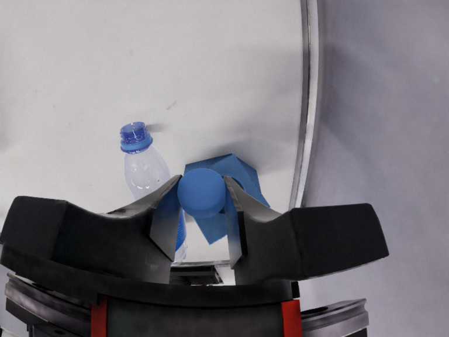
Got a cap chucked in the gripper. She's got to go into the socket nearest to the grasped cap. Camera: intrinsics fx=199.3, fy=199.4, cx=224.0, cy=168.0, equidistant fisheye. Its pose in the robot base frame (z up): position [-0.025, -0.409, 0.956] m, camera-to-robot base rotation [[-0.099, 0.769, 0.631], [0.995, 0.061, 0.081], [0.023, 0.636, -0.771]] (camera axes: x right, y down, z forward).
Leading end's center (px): (202, 196)
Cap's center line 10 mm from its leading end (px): (201, 189)
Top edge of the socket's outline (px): (224, 173)
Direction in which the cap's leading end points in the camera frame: [0.00, 0.57, 0.82]
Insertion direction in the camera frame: [-0.02, 0.37, 0.93]
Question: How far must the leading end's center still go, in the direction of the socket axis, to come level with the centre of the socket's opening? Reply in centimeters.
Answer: Can't tell exactly from nearly end-on: probably 2.70 to 4.50 cm. A look from the side would settle it.
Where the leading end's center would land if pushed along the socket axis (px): (206, 205)
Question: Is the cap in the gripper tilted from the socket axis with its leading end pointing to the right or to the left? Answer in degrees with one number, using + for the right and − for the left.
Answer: 1
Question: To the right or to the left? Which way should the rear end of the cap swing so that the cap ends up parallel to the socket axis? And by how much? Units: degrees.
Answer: 1 degree right
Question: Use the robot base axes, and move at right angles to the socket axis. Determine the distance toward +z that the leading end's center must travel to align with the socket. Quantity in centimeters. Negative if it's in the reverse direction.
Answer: -0.97
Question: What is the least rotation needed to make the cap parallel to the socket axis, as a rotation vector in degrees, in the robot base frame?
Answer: [-1, 13, 0]
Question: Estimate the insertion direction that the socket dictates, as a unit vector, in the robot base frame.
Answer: [0.87, 0.08, -0.48]
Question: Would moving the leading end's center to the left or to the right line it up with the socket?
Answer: Right
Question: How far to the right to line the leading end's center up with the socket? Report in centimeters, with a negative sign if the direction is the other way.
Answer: 1.59
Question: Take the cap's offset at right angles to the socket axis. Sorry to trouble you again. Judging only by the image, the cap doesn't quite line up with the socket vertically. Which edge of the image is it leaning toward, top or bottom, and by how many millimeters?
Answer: Bottom, 11.3 mm
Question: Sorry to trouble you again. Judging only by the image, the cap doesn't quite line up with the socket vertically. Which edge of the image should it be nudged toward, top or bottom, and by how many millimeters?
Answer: Top, 11.3 mm
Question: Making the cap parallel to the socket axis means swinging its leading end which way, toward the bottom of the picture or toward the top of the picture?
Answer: Up
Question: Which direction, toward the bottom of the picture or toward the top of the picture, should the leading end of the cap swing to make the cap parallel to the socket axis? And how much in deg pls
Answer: 13 degrees up
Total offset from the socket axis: 1.96 cm
